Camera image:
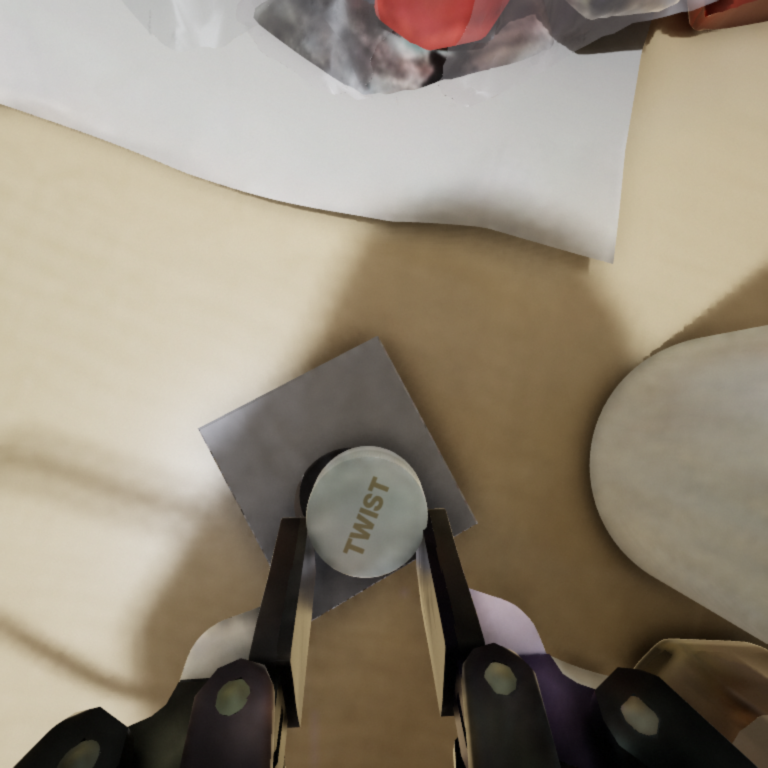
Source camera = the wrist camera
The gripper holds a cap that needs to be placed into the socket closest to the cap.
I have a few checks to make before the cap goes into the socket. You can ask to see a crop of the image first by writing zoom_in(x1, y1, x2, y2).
zoom_in(230, 320, 520, 610)
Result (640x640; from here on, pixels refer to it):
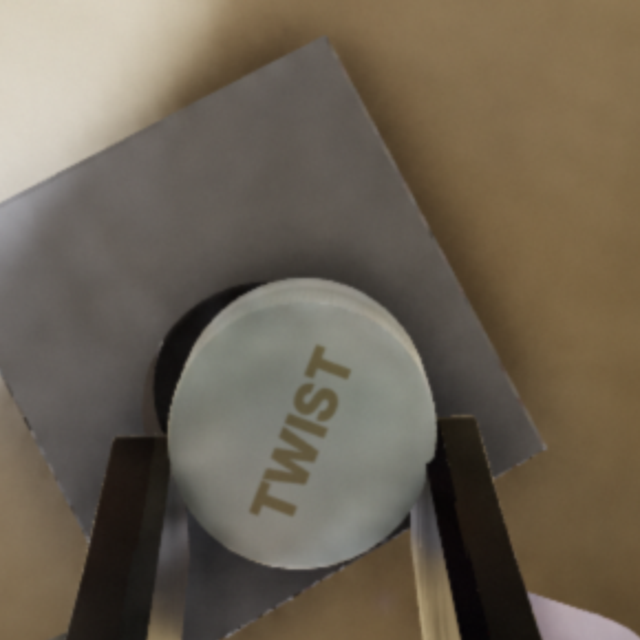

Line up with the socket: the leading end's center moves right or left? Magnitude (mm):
left, 5 mm

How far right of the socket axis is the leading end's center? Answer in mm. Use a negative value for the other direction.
+5

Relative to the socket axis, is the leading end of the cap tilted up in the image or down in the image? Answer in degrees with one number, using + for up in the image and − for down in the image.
-1

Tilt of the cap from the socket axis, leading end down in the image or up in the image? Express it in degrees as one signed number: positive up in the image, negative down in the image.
-1

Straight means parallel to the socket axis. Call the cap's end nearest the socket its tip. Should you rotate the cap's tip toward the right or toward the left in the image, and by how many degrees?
Toward the left, 3°

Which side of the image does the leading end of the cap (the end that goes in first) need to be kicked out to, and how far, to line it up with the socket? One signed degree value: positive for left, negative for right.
3°

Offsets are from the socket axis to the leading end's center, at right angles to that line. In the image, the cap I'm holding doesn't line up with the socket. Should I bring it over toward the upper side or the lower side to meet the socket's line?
lower

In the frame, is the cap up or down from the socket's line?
It's up from the line in the frame.

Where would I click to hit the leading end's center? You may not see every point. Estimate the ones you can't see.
(303, 396)

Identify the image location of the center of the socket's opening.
(266, 403)

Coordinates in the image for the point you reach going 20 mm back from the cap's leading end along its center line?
(300, 433)

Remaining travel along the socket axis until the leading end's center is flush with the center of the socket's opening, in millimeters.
Hard to tell when looking along the axis: roughly 0 to 5 mm. A look from the side would help.

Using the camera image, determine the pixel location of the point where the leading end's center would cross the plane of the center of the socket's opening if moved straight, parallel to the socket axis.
(302, 392)
